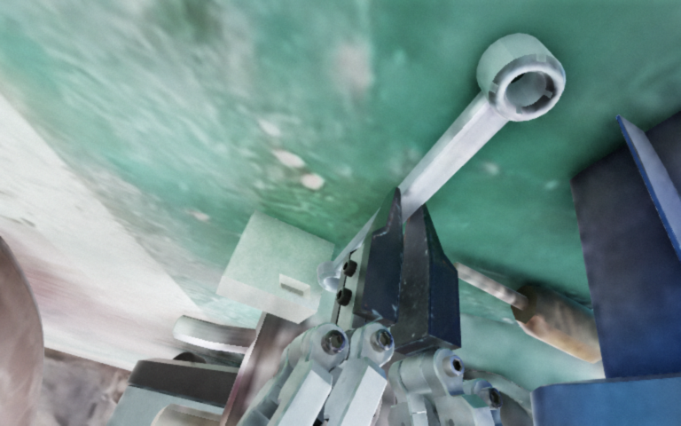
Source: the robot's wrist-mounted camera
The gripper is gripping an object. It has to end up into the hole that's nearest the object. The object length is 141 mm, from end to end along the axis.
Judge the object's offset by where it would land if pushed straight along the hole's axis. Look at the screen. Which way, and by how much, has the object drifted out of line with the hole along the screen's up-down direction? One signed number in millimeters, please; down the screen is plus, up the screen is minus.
+1.5 mm
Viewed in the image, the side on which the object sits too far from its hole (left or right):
Right
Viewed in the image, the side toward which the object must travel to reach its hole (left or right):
Left
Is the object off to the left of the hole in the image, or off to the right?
It's off to the right.
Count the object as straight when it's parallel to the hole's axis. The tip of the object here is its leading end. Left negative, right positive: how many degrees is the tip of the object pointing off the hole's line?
-4°
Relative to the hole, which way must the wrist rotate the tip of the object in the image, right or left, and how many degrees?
Right, 4 degrees
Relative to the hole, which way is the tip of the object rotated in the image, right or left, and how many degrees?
Left, 4 degrees
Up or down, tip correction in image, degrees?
Up 10°
